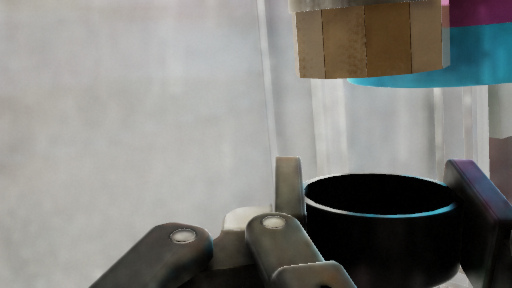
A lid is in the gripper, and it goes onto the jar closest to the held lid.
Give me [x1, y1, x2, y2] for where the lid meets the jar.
[232, 0, 512, 280]
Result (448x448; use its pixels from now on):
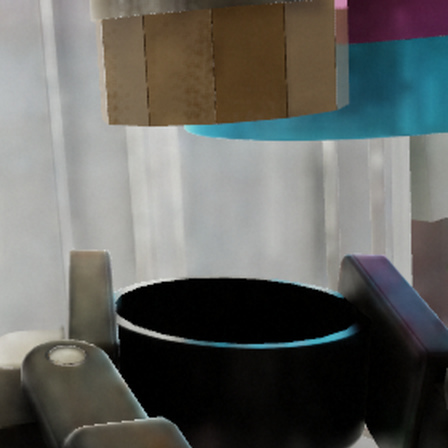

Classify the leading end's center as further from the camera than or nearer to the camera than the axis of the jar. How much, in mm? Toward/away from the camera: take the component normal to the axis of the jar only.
Hard to tell from this view: probably between 6 mm nearer and 5 mm further. I'd look again from closer, or from another side.

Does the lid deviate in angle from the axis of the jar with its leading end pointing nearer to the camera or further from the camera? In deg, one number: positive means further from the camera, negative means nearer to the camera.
1

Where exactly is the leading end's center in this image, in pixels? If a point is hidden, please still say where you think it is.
[233, 306]

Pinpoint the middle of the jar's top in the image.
[223, 112]

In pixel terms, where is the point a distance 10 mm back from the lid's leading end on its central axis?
[231, 364]

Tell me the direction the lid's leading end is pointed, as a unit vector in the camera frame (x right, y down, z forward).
[-0.02, -0.98, -0.20]

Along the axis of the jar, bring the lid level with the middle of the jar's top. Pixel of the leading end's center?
[224, 111]

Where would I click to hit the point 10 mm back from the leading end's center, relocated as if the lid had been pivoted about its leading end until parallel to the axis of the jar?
[235, 363]

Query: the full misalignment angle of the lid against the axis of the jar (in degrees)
4
